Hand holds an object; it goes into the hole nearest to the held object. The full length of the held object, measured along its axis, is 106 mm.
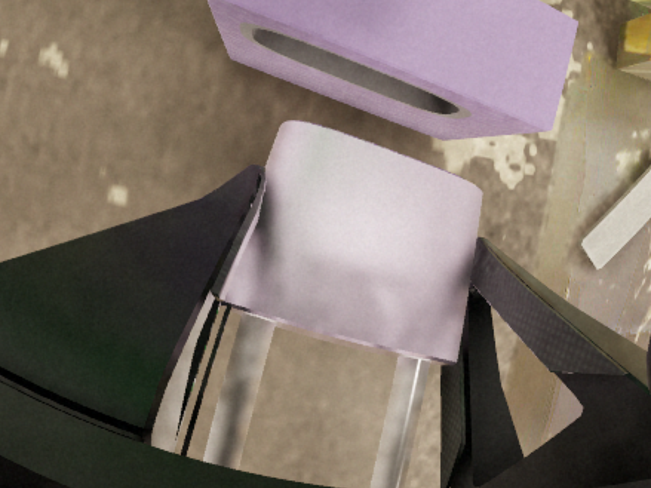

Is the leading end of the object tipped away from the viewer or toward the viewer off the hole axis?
Away
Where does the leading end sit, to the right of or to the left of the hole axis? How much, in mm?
Right, 13.9 mm
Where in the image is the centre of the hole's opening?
(355, 74)
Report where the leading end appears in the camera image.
(382, 162)
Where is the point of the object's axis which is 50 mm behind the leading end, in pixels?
(333, 363)
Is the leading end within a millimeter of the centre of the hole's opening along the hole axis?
No
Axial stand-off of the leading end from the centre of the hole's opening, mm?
19.0 mm
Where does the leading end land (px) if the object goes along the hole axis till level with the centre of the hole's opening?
(406, 91)
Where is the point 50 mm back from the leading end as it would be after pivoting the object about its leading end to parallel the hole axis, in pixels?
(320, 346)
